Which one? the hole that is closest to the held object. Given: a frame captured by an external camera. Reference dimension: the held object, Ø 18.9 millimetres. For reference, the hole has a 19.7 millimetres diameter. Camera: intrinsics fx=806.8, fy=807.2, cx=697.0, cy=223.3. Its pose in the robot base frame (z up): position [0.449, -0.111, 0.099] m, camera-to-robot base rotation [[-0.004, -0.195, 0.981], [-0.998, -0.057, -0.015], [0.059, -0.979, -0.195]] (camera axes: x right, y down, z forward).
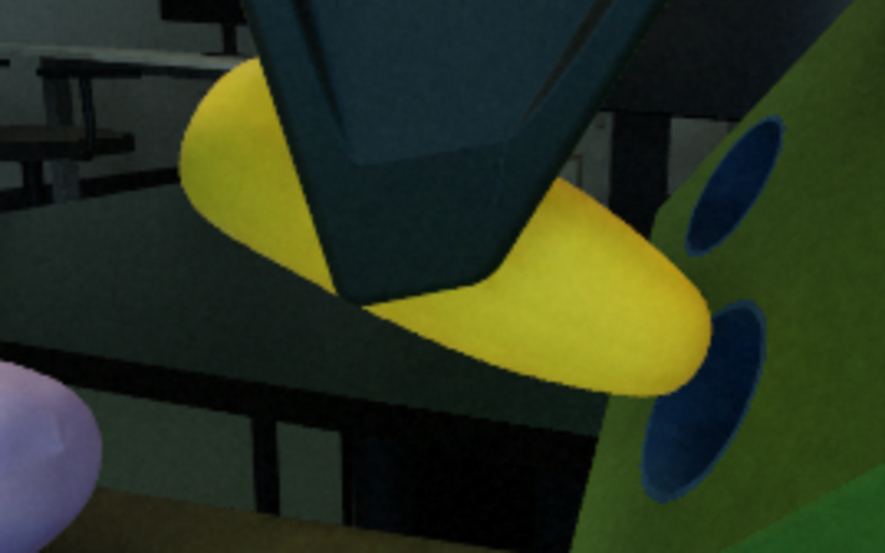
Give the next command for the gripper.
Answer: Tilt the held object's back end 2.5° up in the image and 6.5° closer to the camera, pivoting on its leading end. Shift the held object 3.4 mm down in the image and 0.8 mm closer to the camera. Then guide it straight in.

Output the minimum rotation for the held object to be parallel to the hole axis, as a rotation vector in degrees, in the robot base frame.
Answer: [4, -2, 5]

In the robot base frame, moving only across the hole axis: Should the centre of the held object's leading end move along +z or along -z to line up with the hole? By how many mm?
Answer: 2.7 mm -z

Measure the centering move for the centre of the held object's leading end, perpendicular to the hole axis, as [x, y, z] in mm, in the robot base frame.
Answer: [-1.9, 1.2, -2.7]

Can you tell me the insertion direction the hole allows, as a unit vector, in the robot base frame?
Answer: [0.20, -0.85, -0.50]

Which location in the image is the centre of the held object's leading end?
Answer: (701,357)

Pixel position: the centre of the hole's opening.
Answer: (700,396)

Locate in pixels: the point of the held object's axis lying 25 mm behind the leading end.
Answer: (471,244)

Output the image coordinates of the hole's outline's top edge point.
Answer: (746,307)

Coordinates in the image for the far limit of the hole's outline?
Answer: (669,377)

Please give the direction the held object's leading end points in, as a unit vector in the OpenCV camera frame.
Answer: [0.87, 0.46, 0.20]

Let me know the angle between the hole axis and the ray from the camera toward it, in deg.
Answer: 66.3

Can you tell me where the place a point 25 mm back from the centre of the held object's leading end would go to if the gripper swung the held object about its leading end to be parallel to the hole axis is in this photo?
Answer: (477,234)

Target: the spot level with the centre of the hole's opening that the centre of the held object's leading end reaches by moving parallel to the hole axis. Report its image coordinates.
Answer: (713,363)
